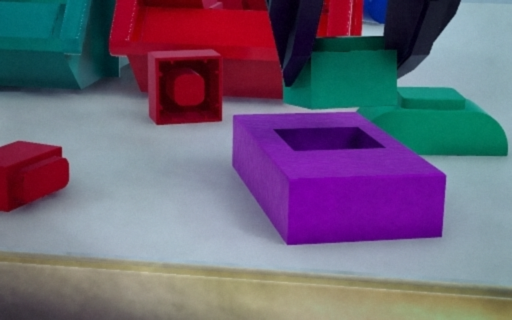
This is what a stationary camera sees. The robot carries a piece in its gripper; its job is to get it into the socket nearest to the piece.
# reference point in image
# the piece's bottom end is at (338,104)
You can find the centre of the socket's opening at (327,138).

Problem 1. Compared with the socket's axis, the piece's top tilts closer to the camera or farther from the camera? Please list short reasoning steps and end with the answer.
If it were straight, the piece would be seen about 79° from end-on
It's seen about 85° from end-on
Its top leans 85 - 79 = 6° farther from the camera, so its bottom points closer to the camera
So: farther
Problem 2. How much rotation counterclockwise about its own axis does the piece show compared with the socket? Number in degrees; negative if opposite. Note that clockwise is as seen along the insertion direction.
4
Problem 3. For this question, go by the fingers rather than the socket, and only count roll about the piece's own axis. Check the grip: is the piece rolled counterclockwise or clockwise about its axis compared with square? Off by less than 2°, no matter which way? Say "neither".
counterclockwise
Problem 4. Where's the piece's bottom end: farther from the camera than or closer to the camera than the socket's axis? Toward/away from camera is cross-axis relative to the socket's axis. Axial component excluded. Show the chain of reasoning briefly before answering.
Bottom at (338,104), socket at (327,138)
Gap along the axis ≈ 10.9 mm
Pushed straight in, it lands at (337,134)
Its miss has a component of 4.1 px farther from the camera
Scale that way ≈ 0.66 px/mm
Offset = 4.1 / 0.66 = 6.2 mm
So: farther
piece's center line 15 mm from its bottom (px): (337,61)
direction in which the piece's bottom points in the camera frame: [0.03, 0.99, 0.14]
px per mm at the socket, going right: 2.9
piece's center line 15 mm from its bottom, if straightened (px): (340,61)
